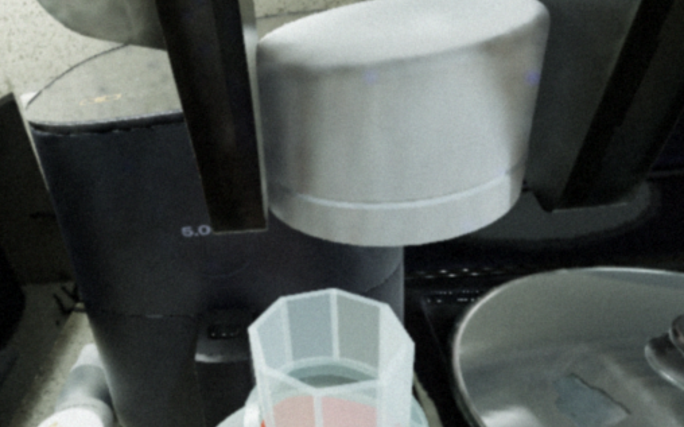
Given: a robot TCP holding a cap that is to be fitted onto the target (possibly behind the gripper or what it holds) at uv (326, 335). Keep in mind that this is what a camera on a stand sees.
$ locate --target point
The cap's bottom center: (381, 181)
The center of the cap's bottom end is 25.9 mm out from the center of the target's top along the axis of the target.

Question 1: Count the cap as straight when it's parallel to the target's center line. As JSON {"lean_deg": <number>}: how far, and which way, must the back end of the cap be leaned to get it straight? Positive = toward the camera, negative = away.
{"lean_deg": -4}
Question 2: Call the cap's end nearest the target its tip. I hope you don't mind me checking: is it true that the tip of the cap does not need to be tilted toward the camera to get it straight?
No
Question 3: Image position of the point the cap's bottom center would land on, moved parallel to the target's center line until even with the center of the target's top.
(379, 329)
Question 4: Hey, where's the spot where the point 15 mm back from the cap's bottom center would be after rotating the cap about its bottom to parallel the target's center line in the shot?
(383, 66)
